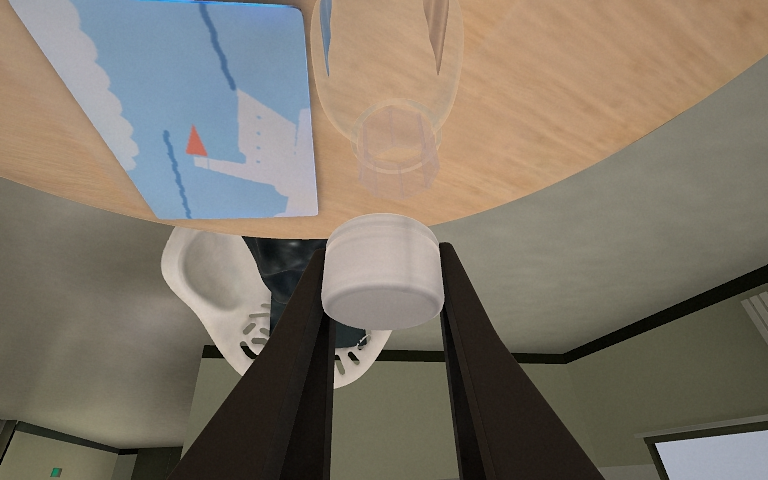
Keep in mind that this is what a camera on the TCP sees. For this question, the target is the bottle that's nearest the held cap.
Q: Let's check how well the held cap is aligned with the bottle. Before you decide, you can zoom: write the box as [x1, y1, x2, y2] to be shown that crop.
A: [280, 60, 580, 360]
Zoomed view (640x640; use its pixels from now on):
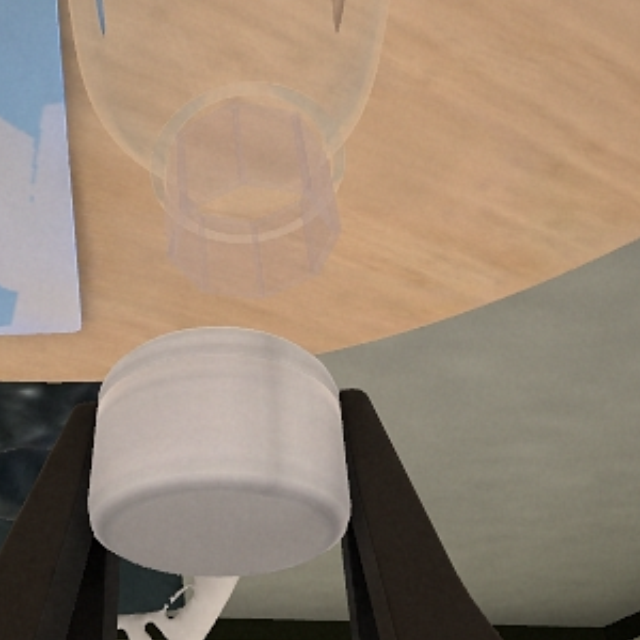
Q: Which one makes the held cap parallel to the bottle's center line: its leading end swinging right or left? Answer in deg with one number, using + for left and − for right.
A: 3
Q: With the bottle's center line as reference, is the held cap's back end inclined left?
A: yes
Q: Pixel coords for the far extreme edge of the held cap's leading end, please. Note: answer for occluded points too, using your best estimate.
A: (226, 443)
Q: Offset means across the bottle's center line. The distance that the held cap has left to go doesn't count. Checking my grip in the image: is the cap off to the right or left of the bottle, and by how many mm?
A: Left, 6.9 mm
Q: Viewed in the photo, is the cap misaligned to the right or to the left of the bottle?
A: Left
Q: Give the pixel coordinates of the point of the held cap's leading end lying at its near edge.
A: (209, 319)
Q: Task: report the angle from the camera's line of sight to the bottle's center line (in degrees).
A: 47°
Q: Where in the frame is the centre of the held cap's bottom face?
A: (218, 389)
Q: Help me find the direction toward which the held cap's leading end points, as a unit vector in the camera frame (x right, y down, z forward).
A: [0.00, -0.84, 0.55]
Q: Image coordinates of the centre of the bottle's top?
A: (253, 244)
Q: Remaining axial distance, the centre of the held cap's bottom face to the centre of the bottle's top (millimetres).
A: 25.2 mm
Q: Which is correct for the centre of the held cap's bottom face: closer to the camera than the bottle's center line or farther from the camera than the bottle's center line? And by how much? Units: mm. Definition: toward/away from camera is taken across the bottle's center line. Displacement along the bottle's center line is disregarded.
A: farther, 1.1 mm
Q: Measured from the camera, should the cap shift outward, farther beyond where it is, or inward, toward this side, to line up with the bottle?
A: Inward
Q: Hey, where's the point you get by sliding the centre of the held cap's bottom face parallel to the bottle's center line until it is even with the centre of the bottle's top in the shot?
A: (209, 253)
